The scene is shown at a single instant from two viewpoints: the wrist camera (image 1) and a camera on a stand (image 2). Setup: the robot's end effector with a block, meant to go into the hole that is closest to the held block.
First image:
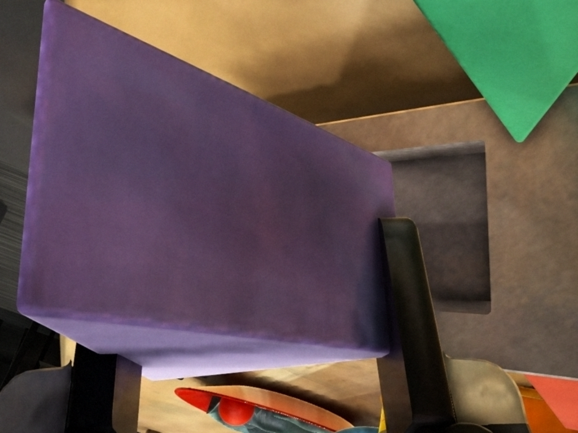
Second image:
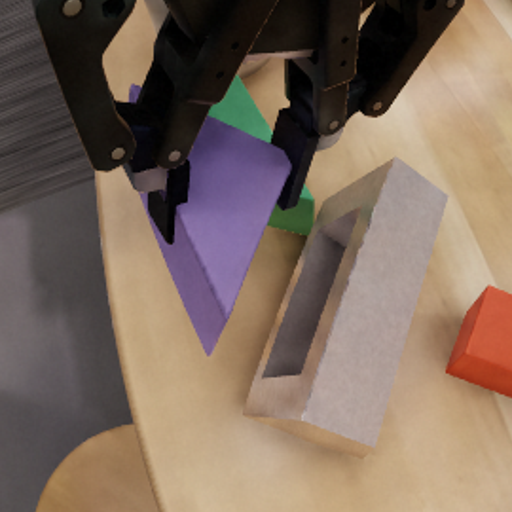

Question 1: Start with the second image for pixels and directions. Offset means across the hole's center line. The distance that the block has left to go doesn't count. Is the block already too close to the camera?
Yes

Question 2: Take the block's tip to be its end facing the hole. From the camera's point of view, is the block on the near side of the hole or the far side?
The near side.

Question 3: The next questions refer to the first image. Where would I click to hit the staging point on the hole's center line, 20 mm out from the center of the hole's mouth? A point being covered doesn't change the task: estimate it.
(300, 231)

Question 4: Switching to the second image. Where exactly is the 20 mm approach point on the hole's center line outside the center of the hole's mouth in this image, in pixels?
(269, 270)

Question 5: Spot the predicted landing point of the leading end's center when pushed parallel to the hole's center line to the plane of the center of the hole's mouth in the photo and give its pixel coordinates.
(321, 291)

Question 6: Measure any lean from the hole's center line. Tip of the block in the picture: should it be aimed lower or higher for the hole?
lower

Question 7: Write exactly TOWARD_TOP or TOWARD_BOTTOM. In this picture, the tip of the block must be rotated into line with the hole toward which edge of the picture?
TOWARD_BOTTOM

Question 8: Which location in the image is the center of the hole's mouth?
(309, 292)

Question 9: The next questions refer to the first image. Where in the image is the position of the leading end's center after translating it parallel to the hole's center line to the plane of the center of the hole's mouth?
(344, 274)

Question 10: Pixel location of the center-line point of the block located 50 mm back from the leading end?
(57, 246)

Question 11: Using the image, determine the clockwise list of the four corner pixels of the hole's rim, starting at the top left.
(244, 166), (485, 138), (491, 315), (247, 298)

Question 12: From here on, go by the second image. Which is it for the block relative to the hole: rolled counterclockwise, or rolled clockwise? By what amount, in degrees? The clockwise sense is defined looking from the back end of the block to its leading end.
counterclockwise, 11 degrees

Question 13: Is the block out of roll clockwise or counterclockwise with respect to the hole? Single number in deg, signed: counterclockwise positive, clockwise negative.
11

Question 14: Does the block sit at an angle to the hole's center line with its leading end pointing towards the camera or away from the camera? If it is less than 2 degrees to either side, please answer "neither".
towards

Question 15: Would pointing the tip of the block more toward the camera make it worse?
Yes

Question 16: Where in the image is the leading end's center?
(252, 253)

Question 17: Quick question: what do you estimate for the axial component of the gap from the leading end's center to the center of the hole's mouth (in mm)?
32.3 mm

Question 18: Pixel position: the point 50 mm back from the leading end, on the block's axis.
(134, 201)

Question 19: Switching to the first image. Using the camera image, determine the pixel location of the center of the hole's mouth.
(349, 229)

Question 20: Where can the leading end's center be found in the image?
(259, 283)

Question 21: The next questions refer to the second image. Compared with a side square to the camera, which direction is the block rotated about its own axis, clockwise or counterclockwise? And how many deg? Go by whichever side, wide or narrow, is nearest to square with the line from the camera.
counterclockwise, 33 degrees

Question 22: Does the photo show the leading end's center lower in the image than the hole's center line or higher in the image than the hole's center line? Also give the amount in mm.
higher, 2.4 mm

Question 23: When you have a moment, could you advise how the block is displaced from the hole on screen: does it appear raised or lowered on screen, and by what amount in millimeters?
Raised, 2.4 mm

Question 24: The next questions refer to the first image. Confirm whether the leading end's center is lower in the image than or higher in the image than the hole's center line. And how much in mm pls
lower, 11.5 mm

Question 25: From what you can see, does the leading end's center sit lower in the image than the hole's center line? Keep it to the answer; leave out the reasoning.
yes
